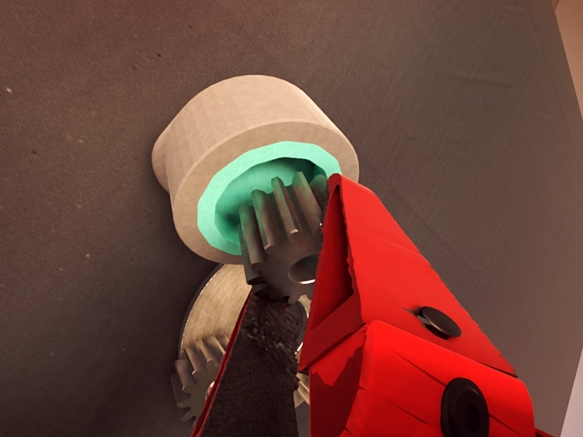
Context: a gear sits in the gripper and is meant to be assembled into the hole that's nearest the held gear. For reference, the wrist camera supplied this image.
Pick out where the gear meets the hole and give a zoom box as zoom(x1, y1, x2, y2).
zoom(180, 80, 450, 350)
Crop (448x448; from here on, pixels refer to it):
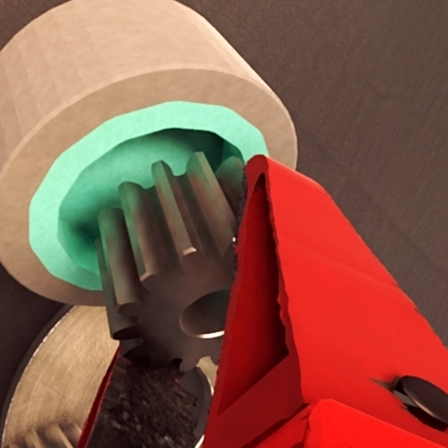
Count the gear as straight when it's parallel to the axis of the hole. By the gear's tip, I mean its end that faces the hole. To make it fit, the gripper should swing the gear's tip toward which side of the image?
Left
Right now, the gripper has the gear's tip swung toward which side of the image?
Right
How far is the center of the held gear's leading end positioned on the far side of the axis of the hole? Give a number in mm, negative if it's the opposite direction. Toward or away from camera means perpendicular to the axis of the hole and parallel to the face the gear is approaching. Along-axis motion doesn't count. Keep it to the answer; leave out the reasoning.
1
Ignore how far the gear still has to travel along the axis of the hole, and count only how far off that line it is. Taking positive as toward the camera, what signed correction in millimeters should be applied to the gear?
+1 mm
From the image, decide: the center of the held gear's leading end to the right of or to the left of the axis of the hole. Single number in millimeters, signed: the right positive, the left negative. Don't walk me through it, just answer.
4
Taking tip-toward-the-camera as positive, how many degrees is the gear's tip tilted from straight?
-6 degrees
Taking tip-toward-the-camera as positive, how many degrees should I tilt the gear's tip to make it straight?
6 degrees
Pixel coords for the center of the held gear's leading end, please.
(185, 226)
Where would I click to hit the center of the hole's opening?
(158, 212)
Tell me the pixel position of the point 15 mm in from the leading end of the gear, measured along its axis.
(203, 275)
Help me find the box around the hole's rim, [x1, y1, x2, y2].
[57, 127, 248, 277]
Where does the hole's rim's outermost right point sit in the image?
(248, 168)
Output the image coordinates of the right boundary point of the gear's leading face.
(270, 191)
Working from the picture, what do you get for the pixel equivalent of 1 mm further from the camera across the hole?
2.7
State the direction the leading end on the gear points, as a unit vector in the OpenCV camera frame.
[-0.25, -0.69, 0.68]
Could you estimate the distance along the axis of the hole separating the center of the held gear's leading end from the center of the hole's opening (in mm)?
7
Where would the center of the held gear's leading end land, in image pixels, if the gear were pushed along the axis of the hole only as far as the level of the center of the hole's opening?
(176, 207)
